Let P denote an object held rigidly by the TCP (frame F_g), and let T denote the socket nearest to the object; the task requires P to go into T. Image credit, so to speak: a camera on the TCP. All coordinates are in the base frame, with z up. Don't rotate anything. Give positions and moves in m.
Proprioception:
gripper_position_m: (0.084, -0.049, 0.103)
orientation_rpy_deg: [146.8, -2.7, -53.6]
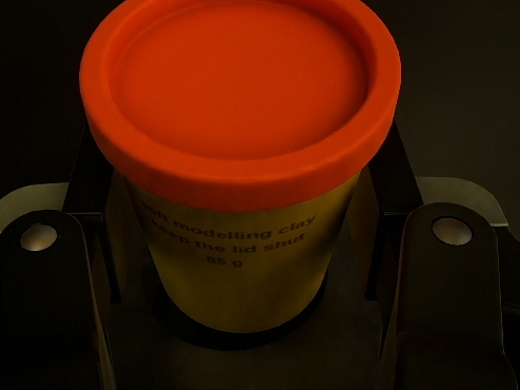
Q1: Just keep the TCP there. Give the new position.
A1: (0.084, -0.049, 0.103)
